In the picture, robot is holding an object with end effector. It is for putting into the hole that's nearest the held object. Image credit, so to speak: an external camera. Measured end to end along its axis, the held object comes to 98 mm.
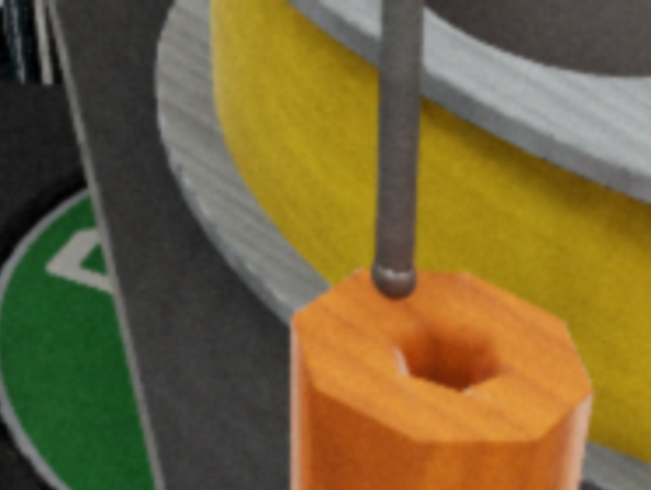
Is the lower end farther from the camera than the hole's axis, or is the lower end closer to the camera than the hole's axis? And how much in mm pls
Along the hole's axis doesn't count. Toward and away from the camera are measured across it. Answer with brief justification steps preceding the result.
Lower end at (393, 297), hole at (445, 351)
Gap along the axis ≈ 1.2 mm
Pushed straight in, it lands at (392, 311)
Its miss has a component of 30.5 px farther from the camera
Scale that way ≈ 7.4 px/mm
Offset = 30.5 / 7.4 = 4.1 mm
Final answer: 4.1 mm farther
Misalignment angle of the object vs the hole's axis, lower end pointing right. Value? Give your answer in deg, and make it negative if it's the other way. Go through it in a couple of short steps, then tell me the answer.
Lower end at (393, 297)
20 mm back along its center line: (402, 23)
If it were straight, that would be at (406, 41)
The difference has a component of 6.0 px left
At about 14.89 px/mm, that's 6.0 / 14.89 = 0.4 mm
Its top leans asin(0.4 / 20) = 1° that way, so its lower end points right
Final answer: 1
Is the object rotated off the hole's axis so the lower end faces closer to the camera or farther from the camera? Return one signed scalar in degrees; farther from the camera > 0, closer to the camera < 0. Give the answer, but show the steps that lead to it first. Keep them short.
If it were straight, the object would be seen about 57° from end-on
It's seen about 65° from end-on
Its top leans 65 - 57 = 8° farther from the camera, so its lower end points closer to the camera
Final answer: -8
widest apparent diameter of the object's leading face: 46 px
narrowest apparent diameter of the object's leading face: 20 px
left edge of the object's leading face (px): (370, 294)
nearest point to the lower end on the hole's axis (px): (446, 337)
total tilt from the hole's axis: 8°
